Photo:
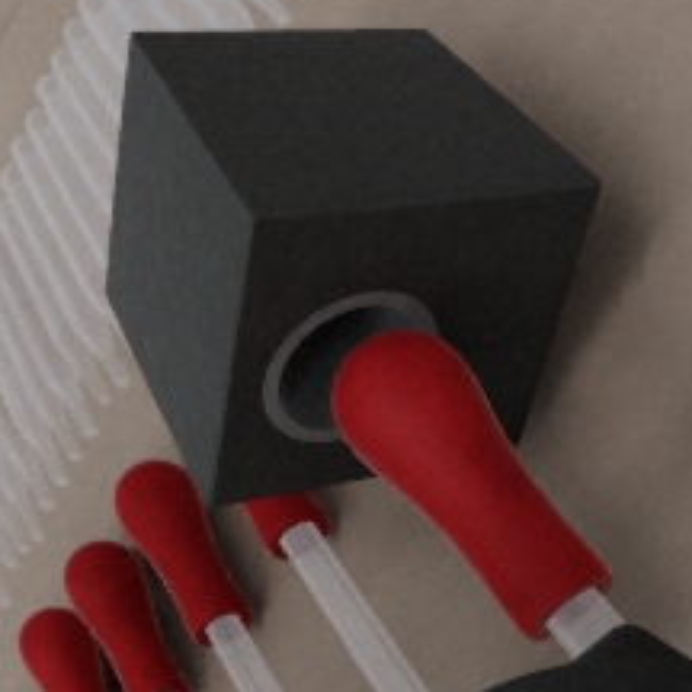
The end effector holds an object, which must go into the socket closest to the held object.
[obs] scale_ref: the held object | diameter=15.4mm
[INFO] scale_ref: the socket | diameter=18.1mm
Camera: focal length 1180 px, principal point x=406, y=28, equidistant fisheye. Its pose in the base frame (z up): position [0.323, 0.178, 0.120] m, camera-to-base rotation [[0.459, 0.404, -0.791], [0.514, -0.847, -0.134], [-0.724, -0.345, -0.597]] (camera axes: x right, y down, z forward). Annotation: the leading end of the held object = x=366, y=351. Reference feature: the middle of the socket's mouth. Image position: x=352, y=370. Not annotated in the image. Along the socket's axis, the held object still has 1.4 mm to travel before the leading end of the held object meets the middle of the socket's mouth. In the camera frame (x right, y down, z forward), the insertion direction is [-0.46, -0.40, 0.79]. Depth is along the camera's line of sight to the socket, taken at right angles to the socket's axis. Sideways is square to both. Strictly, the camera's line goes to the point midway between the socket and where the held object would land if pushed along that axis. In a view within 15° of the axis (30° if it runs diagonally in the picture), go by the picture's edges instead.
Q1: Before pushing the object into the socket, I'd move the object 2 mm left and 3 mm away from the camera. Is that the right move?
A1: No. Swing the object's rear end 11° towards the camera, pivoting on its leading end. Then make that move, and slide it straight in.

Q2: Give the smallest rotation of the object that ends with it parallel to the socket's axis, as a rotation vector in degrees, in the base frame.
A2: [0, -10, 5]

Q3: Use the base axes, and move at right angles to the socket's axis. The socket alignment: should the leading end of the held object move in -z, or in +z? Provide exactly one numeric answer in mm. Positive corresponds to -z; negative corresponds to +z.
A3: 1

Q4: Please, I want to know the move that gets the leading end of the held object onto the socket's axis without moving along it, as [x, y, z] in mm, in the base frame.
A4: [0.0, -3.6, -1.2]

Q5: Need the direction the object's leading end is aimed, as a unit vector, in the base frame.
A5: [-0.98, 0.08, 0.18]
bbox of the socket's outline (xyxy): [278, 305, 423, 430]
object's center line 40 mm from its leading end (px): x=588, y=627
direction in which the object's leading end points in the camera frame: [-0.54, -0.52, 0.66]
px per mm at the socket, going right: 8.8
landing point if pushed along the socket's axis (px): x=360, y=343
